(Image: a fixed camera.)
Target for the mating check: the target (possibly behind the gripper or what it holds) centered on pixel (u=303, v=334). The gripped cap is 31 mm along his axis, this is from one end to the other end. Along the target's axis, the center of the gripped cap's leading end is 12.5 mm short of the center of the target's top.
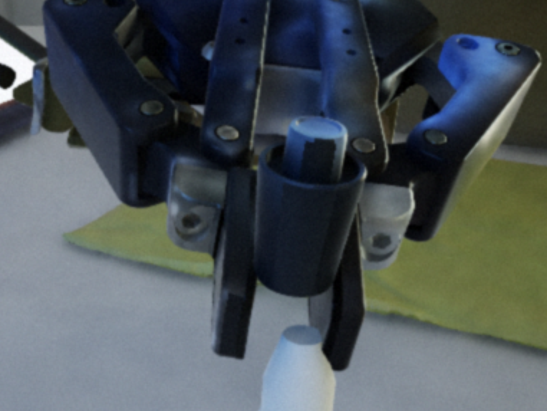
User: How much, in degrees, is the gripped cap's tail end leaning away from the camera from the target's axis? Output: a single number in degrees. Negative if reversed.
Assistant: -8

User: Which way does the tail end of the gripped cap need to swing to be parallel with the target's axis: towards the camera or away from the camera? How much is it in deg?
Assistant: 8 degrees away

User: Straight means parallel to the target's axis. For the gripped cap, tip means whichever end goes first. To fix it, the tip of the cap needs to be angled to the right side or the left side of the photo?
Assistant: It needs to be angled to the right side.
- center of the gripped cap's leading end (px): [293, 274]
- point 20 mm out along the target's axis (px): [312, 240]
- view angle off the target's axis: 61 degrees
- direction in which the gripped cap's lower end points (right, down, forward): [-0.08, 0.85, 0.51]
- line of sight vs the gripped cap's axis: 57 degrees
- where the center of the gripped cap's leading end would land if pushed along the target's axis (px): [288, 331]
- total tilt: 9 degrees
